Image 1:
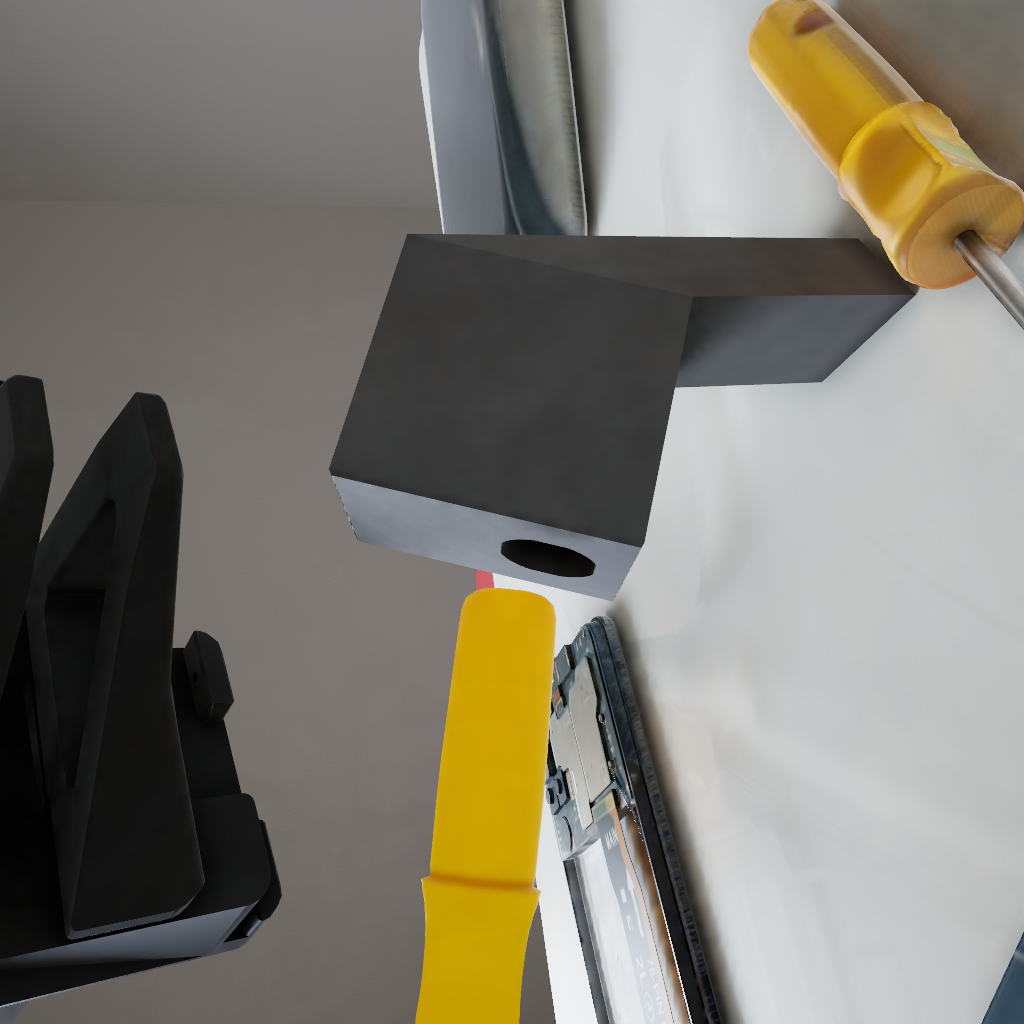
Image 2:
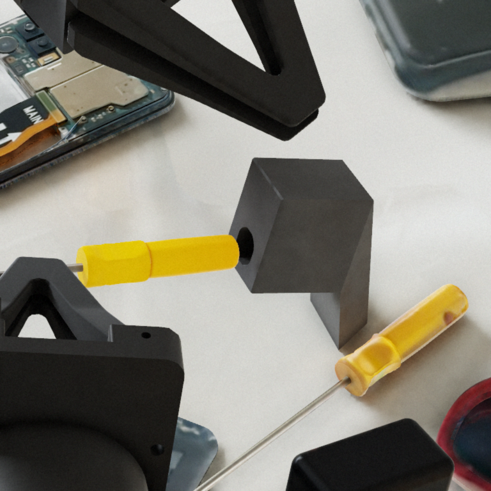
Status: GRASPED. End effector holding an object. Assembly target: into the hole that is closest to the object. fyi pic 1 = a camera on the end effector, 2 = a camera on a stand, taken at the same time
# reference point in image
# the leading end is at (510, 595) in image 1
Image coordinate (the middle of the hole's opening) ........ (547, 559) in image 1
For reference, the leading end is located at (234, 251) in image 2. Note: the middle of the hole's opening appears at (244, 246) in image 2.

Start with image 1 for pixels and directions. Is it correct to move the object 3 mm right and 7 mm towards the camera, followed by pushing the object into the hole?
Not yet. That move goes the wrong way. Tilt the object's back end 8 degrees left, pivoting on its leading end. Shift the object 3 mm right and 7 mm away from the camera. Then guide it straight in.
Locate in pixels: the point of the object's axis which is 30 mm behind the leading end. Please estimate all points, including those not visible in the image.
(483, 875)
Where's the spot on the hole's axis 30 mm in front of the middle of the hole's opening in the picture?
(490, 804)
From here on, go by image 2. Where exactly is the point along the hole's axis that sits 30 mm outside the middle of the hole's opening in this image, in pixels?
(161, 246)
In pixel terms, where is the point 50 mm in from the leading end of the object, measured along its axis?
(85, 267)
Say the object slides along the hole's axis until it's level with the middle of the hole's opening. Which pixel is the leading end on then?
(255, 251)
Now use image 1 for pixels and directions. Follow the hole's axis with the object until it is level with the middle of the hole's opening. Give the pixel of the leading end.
(525, 534)
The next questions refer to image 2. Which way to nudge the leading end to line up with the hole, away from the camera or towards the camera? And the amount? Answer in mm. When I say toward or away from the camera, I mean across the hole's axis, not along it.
away, 8 mm
